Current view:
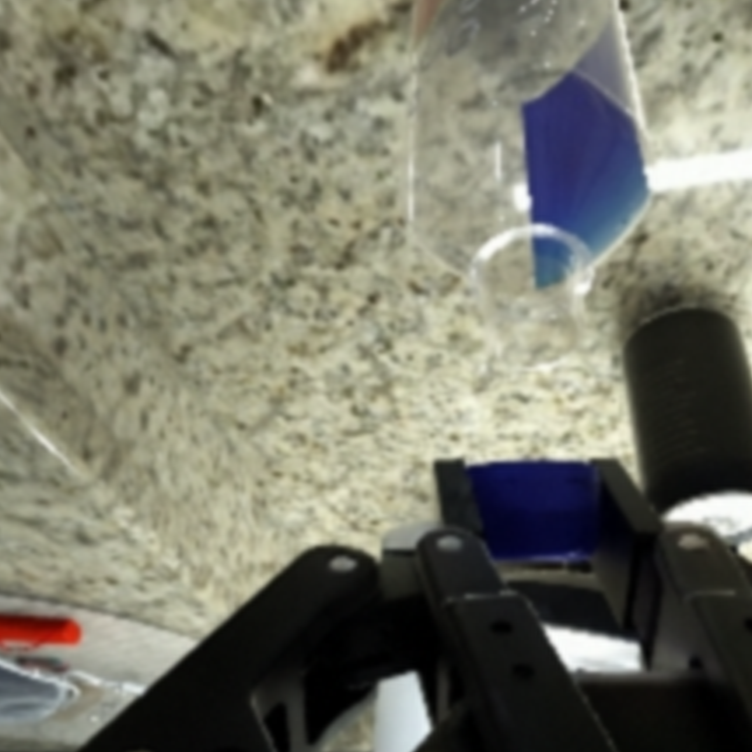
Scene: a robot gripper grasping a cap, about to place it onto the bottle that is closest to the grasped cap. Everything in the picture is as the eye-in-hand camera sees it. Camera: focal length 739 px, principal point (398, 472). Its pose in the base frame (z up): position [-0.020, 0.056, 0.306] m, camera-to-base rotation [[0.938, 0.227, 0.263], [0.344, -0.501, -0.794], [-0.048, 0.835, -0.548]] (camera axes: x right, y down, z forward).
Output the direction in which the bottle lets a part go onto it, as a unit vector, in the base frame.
[0.00, 0.00, -1.00]
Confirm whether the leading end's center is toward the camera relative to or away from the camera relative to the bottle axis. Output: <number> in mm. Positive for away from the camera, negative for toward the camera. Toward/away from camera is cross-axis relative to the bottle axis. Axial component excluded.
+1.6
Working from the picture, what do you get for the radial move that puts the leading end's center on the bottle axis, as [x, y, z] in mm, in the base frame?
[2.1, 3.1, 0.0]
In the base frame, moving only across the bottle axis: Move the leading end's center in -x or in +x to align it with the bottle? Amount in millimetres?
+x, 2.1 mm
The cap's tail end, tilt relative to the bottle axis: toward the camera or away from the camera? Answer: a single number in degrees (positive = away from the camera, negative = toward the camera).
+26
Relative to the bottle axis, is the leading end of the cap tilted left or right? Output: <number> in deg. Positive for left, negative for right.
-2
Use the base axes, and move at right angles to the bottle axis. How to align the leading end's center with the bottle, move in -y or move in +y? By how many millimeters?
+y, 3.1 mm
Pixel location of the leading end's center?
(527, 468)
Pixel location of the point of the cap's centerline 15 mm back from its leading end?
(529, 537)
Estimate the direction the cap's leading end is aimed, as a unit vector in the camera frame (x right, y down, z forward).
[0.00, -0.99, 0.12]
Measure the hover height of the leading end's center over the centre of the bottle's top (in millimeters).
37.6 mm
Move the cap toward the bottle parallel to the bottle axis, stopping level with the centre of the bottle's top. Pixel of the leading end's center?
(520, 342)
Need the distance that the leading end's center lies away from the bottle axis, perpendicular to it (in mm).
3.7 mm
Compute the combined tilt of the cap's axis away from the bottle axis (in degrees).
26°
